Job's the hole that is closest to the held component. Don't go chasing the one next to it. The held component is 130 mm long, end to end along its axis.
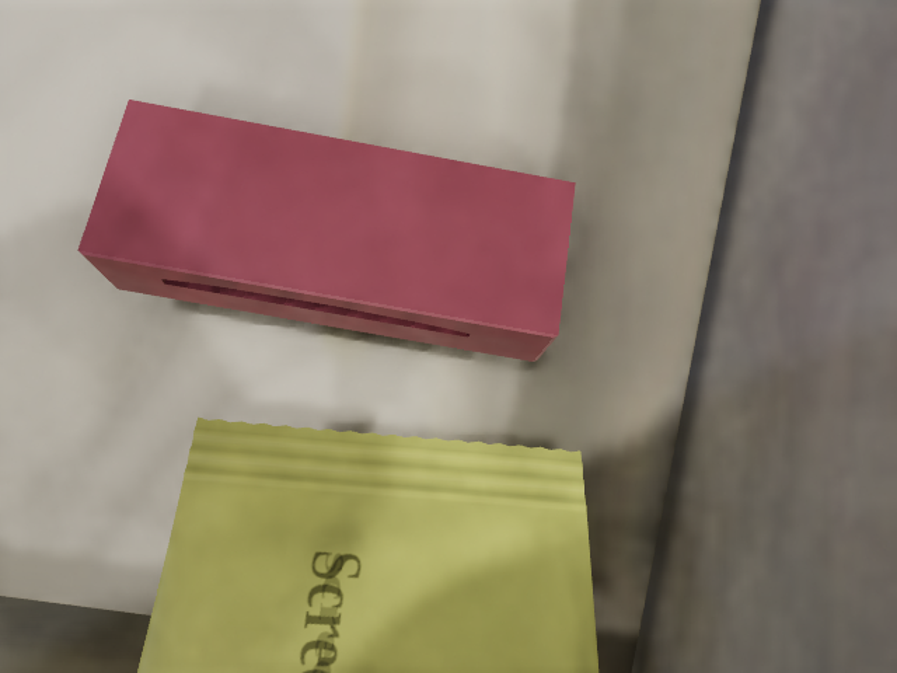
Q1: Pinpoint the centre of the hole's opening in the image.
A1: [317, 306]
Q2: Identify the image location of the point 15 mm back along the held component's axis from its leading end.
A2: [383, 534]
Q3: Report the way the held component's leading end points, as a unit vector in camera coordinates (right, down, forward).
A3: [0.05, -0.88, 0.48]
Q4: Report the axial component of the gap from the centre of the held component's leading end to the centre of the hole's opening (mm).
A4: 26.5
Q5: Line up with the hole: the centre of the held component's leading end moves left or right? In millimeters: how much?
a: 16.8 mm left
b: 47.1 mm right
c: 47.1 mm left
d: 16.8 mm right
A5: a
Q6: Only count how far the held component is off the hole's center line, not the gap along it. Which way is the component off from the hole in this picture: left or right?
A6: right
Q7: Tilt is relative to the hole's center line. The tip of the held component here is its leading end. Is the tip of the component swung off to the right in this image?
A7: No.
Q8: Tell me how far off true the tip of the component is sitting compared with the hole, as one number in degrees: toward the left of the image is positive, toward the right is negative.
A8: 3.4°
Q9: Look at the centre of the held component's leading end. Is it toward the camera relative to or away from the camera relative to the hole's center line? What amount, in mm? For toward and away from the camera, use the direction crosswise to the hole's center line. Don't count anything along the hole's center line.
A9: 29.8 mm toward
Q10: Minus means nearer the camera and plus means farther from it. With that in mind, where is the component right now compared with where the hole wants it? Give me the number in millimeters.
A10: -29.8 mm
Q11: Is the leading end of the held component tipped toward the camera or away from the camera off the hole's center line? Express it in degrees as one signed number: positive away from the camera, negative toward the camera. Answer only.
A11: 12.3
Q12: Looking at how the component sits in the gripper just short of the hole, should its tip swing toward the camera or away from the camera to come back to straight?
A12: Its tip should swing 12.3° toward the camera.
